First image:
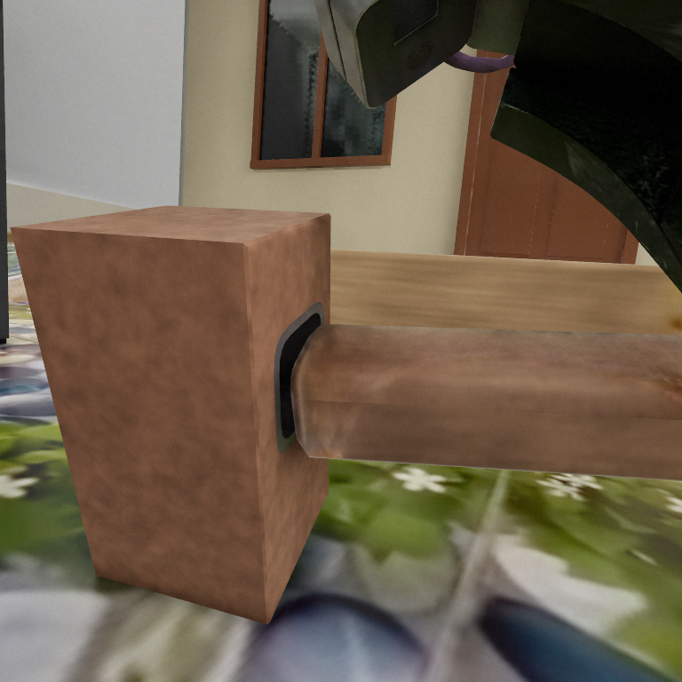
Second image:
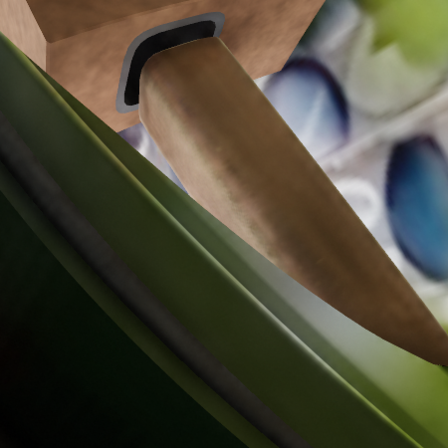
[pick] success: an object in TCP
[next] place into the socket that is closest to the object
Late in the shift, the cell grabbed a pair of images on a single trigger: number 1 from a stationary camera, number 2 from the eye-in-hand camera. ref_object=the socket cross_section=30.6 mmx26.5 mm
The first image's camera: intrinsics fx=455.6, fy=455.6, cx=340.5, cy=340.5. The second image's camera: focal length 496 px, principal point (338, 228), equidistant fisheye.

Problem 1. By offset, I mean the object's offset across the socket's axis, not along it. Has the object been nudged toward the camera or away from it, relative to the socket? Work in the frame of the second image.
Away from it

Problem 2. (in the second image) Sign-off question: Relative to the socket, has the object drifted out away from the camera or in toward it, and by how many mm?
Out away from the camera, 4.2 mm

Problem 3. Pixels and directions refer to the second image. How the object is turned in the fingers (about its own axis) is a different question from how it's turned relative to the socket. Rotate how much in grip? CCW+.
-32°

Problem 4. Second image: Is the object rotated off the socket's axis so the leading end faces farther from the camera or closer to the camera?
farther

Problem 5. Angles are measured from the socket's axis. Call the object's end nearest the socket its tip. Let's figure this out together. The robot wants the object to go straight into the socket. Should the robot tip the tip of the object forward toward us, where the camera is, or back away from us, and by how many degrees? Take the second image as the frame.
Forward toward us, 7 degrees.

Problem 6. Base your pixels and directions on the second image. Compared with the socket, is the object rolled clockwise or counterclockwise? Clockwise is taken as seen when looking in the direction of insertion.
counterclockwise

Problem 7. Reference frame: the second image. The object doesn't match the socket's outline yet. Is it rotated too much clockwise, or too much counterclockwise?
It's rotated too much counterclockwise.
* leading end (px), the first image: (305, 386)
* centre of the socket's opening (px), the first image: (303, 372)
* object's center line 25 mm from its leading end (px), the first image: (405, 390)
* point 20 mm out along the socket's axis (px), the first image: (379, 383)
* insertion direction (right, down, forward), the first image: [-0.96, -0.11, 0.24]
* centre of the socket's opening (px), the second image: (168, 64)
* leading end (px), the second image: (174, 74)
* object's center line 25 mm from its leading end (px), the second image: (217, 136)
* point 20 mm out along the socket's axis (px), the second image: (204, 116)
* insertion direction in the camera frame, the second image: [-0.59, -0.81, 0.05]
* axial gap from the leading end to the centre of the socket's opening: 1.8 mm
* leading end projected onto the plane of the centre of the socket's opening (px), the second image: (171, 70)
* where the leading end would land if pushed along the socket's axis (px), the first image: (298, 385)
